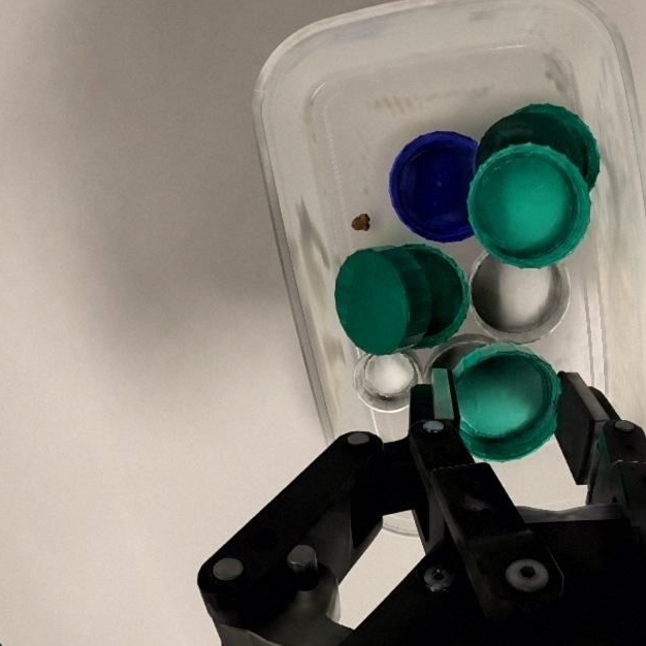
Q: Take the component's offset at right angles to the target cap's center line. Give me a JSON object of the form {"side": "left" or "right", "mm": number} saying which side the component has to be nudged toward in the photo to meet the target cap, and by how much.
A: {"side": "left", "mm": 9.8}
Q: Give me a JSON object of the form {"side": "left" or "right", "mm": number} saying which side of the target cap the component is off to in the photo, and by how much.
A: {"side": "right", "mm": 9.8}
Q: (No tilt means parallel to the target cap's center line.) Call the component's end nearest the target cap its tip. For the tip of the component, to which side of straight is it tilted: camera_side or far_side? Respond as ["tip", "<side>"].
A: ["tip", "camera_side"]
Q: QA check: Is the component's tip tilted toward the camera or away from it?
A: The tip is tilted 3° toward the camera.
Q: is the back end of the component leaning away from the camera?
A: yes
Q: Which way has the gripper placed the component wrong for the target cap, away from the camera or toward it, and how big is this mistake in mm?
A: Toward the camera, 3.7 mm.
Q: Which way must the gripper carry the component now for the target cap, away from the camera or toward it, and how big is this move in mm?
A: Away from the camera, 3.7 mm.
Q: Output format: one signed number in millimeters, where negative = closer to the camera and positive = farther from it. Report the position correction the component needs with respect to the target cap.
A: 3.7
